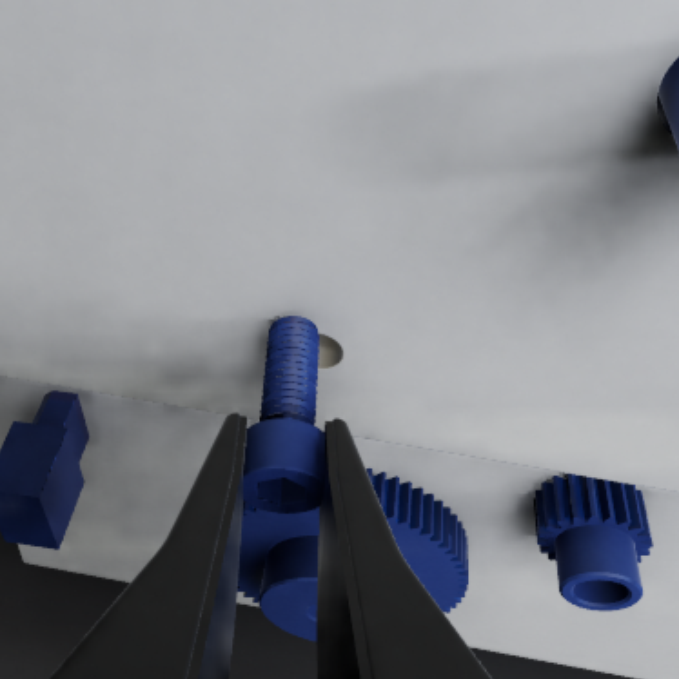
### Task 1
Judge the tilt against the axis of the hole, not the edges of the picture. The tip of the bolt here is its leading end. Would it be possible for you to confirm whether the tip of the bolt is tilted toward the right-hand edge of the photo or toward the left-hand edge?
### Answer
It is tilted toward the left-hand edge.
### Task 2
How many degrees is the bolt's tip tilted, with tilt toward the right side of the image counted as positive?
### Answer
-5°
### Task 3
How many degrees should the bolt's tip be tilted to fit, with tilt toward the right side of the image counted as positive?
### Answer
5°
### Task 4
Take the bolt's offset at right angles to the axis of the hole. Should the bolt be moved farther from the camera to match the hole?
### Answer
Yes
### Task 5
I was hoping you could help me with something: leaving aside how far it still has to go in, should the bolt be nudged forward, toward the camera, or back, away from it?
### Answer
back
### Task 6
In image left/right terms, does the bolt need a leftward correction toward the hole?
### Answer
No
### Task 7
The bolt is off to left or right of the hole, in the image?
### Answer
Left
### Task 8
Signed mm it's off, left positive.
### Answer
4.1 mm
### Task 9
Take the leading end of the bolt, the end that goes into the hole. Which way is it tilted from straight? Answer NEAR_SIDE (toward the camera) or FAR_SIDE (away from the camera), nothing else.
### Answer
NEAR_SIDE
